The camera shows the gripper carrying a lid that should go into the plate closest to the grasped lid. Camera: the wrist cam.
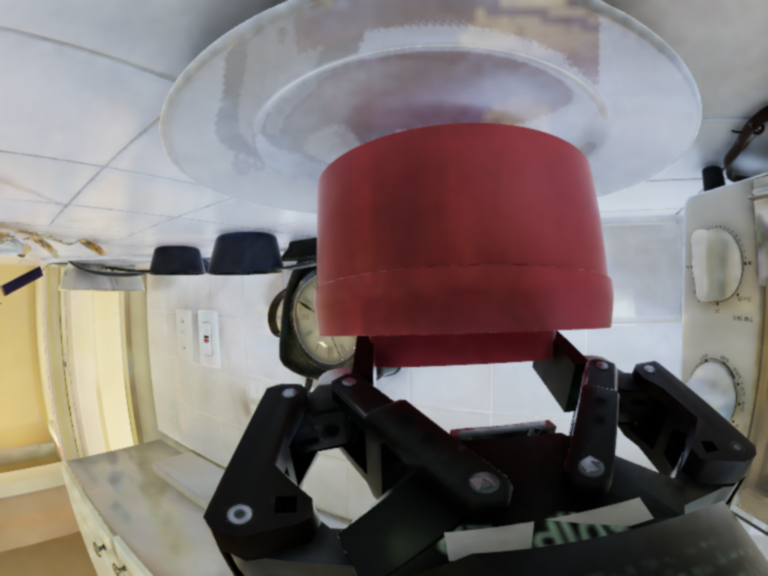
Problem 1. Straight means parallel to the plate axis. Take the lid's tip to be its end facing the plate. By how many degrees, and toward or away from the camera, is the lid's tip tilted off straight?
5 degrees, away from the camera.

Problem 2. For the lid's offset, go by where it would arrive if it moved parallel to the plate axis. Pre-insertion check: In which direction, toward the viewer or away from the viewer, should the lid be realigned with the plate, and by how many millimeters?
Toward the viewer, 10.2 mm

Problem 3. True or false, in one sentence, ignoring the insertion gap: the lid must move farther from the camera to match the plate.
False, it must not move farther from the camera.

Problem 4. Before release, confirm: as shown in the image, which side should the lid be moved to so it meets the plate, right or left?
Left
